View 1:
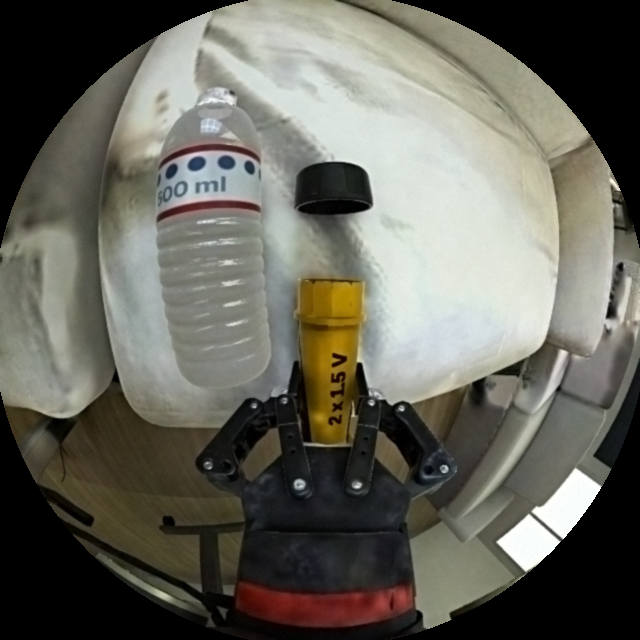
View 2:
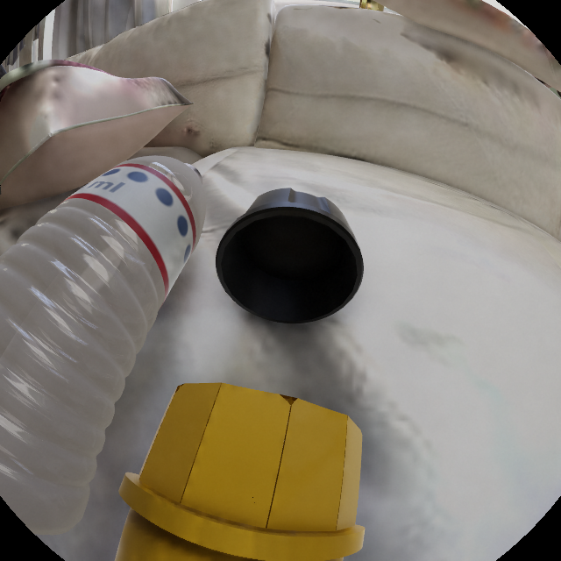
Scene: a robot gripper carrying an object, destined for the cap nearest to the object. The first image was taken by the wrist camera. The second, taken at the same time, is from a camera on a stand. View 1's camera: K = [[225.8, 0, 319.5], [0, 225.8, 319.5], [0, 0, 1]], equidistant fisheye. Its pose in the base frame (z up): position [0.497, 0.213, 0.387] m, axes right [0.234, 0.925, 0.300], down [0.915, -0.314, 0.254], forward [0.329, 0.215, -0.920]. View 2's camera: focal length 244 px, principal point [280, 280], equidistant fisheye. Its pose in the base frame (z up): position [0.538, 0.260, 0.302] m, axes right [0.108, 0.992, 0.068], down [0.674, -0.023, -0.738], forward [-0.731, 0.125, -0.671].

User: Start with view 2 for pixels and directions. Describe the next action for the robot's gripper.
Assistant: Swing the object's back end 5 deg to the right and 2 deg away from the viewer, pivoting on its leading end. Shift the object 1.8 mm to the right and 5.1 mm toward the viewer. Then push it straight in.
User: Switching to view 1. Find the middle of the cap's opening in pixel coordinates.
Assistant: [333, 208]
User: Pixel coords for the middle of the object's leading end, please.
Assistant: [331, 280]
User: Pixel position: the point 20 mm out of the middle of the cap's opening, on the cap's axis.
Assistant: [335, 237]
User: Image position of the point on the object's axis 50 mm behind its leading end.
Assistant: [328, 349]
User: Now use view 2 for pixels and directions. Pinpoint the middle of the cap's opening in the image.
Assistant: [288, 277]
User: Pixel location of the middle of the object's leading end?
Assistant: [263, 427]
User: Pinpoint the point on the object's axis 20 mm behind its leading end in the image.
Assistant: [243, 505]
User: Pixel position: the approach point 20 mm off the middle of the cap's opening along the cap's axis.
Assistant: [283, 323]
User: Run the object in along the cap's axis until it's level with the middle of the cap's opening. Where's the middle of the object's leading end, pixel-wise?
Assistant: [281, 287]
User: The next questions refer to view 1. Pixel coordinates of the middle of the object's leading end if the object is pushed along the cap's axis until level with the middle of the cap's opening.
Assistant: [328, 209]
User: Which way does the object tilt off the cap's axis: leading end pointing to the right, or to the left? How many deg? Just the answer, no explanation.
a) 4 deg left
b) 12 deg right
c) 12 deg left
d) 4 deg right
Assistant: d
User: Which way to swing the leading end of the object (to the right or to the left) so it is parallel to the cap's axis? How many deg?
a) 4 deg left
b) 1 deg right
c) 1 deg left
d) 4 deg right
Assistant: a
